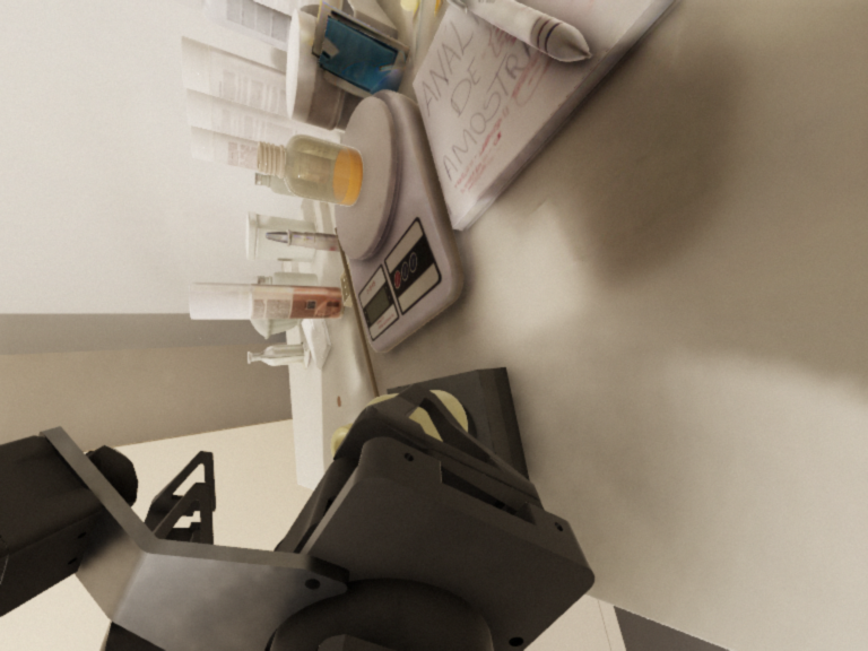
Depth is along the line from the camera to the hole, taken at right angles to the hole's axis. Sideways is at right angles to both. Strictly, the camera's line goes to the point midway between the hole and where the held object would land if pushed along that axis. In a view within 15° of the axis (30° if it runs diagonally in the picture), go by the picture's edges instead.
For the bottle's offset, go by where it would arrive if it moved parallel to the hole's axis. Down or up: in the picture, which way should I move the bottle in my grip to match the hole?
down
